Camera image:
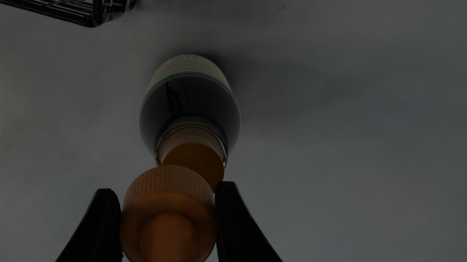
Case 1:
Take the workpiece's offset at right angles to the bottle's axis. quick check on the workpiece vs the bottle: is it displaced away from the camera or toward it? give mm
away from the camera, 2.8 mm

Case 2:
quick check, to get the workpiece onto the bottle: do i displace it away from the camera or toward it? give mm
toward the camera, 2.8 mm

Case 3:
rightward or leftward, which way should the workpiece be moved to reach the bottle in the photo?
rightward

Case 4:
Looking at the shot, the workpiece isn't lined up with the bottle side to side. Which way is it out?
Left

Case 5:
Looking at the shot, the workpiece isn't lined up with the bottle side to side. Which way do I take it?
Right
